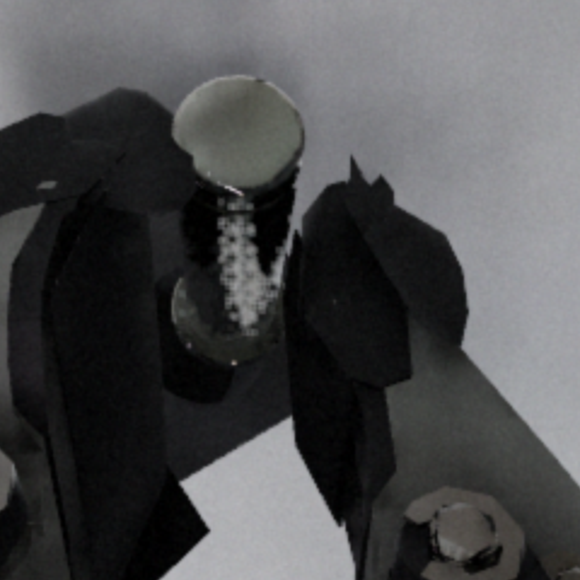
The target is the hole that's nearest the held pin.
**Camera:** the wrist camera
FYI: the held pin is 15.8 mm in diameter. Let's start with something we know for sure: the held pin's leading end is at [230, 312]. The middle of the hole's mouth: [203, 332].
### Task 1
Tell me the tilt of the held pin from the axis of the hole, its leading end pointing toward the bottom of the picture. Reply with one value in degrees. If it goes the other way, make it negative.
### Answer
2
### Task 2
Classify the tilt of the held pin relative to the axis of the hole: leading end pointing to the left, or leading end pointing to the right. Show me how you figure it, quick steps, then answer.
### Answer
Leading end at [230, 312]
50 mm back along its center line: [236, 168]
If it were straight, that would be at [383, 191]
The difference has a component of 139.3 px to the left
At about 9.93 px/mm, that's 139.3 / 9.93 = 14.0 mm
Its tail end leans asin(14.0 / 50) = 16° that way, so its leading end points to the right
Answer: Right
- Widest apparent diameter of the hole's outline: 141 px
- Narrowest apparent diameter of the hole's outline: 131 px
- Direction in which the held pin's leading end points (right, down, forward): [0.00, 0.38, 0.93]
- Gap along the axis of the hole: 12.3 mm
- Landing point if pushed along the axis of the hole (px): [205, 331]
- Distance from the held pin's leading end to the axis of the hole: 0.4 mm
